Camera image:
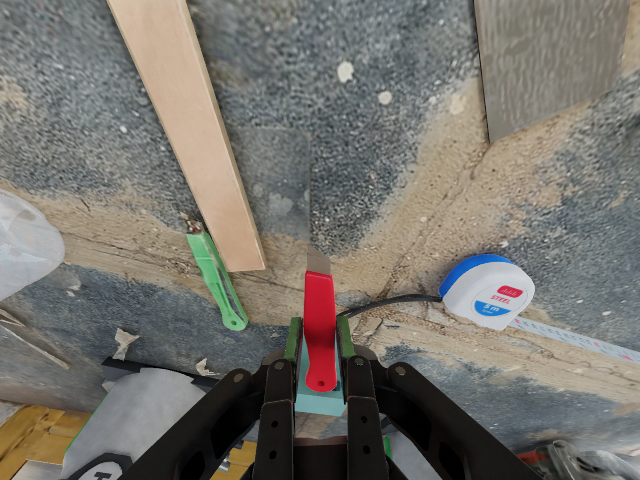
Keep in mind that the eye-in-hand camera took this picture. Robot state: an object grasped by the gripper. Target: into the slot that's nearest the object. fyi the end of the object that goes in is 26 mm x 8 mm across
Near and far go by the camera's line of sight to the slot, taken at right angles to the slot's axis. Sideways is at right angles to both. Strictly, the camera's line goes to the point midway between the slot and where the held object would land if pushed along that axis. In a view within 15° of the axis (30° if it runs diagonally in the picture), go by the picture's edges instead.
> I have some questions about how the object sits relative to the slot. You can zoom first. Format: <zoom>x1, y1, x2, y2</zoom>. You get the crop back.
<zoom>260, 270, 390, 400</zoom>
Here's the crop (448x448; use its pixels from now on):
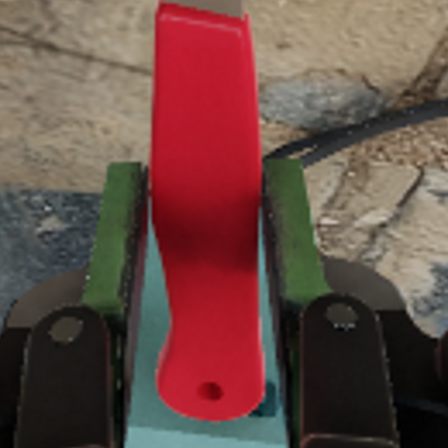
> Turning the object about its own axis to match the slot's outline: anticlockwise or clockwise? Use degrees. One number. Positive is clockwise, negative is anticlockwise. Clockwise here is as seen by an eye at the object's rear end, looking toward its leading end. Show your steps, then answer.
Across its leading end, its midline runs from [187, 406] to [235, 408]
Matched to the slot, that would run from [187, 407] to [235, 407]
So it's rolled about 2° clockwise
Final answer: -2
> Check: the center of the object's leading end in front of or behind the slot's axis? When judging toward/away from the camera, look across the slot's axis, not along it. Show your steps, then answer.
Leading end at [211, 407], slot at [227, 393]
Gap along the axis ≈ 13.1 mm
Pushed straight in, it lands at [201, 431]
Its miss has a component of 47.2 px toward the viewer
Scale that way ≈ 4.06 px/mm
Offset = 47.2 / 4.06 = 11.6 mm
Final answer: In front
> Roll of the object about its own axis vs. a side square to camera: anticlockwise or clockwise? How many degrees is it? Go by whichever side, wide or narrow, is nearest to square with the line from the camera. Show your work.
Across its leading end, its midline runs from [187, 406] to [235, 408]
Square to the camera, that would run from [187, 408] to [235, 406]
So it's rolled about 5° clockwise
Final answer: 5° clockwise
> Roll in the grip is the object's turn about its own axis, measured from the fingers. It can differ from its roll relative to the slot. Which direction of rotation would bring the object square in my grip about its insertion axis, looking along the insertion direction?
Counterclockwise
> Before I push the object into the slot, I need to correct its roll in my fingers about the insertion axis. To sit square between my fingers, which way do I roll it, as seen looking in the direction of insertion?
Counterclockwise
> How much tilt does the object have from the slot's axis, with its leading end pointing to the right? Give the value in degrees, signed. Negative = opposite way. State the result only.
13
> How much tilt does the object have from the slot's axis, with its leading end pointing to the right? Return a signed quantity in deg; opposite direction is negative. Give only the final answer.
13
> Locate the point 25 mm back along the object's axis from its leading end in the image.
[208, 345]
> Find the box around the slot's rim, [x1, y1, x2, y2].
[176, 367, 278, 419]
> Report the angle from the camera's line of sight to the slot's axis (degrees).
27
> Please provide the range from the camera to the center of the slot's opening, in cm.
23.6 cm
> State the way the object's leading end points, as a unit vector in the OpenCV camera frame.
[0.02, 0.89, 0.46]
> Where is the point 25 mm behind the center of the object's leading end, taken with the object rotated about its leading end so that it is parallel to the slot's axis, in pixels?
[232, 355]
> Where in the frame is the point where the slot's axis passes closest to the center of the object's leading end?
[238, 368]
